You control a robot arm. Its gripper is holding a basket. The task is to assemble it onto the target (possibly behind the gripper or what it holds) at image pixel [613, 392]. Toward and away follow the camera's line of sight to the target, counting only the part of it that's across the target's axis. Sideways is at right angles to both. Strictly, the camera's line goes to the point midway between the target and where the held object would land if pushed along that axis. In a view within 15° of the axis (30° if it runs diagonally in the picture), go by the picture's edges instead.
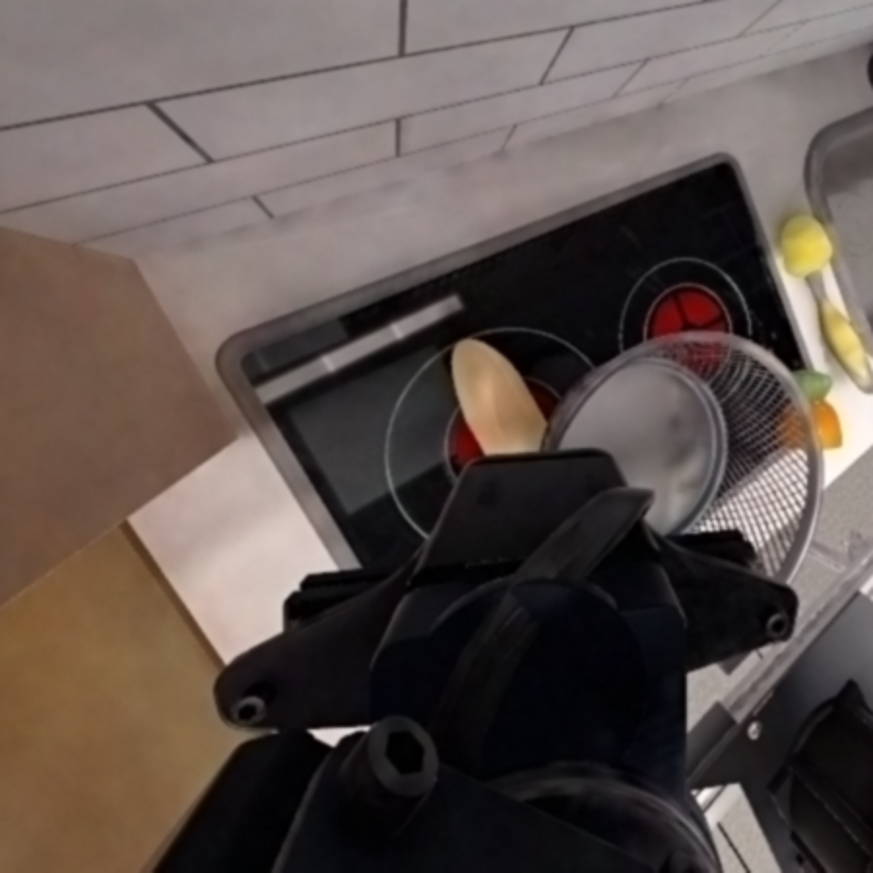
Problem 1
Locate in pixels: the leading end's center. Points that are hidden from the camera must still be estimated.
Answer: [636, 453]
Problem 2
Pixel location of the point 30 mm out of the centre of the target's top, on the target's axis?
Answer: [639, 399]
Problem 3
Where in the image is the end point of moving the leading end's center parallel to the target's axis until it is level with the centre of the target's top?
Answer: [591, 430]
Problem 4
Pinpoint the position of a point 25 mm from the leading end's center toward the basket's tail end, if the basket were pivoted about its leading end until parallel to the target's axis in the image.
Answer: [666, 469]
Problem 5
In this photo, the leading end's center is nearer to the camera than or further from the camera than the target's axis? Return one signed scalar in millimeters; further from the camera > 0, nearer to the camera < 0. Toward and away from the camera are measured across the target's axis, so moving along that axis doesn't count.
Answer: -4
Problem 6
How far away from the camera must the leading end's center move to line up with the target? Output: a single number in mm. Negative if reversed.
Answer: 4
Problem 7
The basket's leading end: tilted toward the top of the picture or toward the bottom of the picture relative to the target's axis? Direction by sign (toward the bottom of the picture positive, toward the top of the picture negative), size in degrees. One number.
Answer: -4
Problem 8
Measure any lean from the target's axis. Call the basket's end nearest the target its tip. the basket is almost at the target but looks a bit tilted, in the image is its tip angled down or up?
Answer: its tip is angled up.
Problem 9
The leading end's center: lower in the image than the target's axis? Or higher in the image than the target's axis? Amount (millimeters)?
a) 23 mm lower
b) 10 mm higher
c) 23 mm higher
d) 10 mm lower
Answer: a
